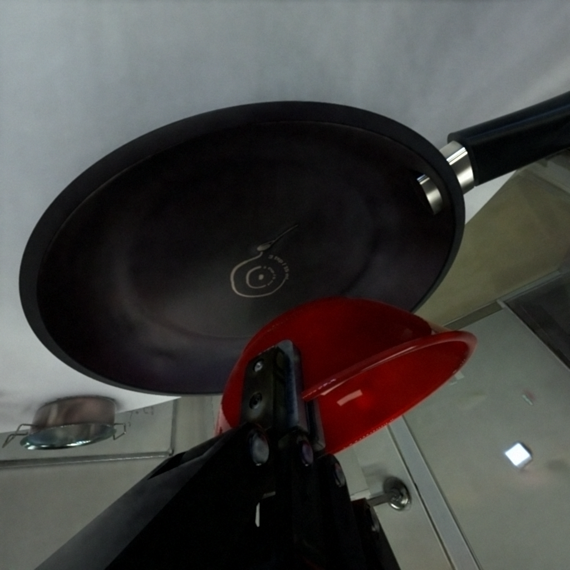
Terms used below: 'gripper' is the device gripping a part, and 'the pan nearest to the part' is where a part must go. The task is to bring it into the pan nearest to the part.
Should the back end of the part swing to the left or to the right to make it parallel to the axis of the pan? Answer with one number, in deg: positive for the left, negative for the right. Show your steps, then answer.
Leading end at [305, 344]
50 mm back along its center line: [342, 415]
If it were straight, that would be at [331, 421]
The difference has a component of 11.9 px to the right
At about 1.72 px/mm, that's 11.9 / 1.72 = 6.9 mm
Its back end leans asin(6.9 / 50) = 8° that way, so its leading end points to the left
Answer: 8
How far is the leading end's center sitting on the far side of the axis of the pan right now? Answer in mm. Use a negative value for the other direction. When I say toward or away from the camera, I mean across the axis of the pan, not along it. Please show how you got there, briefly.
Leading end at [305, 344], pan at [277, 322]
Gap along the axis ≈ 35.1 mm
Pushed straight in, it lands at [292, 305]
Its miss has a component of 11.9 px nearer to the camera
Scale that way ≈ 0.65 px/mm
Offset = 11.9 / 0.65 = 18.3 mm
Answer: -18.3
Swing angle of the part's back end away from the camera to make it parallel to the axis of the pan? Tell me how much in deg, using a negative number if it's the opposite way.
3
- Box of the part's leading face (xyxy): [239, 296, 364, 382]
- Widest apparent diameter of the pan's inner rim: 426 px
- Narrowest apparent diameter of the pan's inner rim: 256 px
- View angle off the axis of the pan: 60°
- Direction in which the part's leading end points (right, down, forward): [-0.38, -0.67, 0.64]
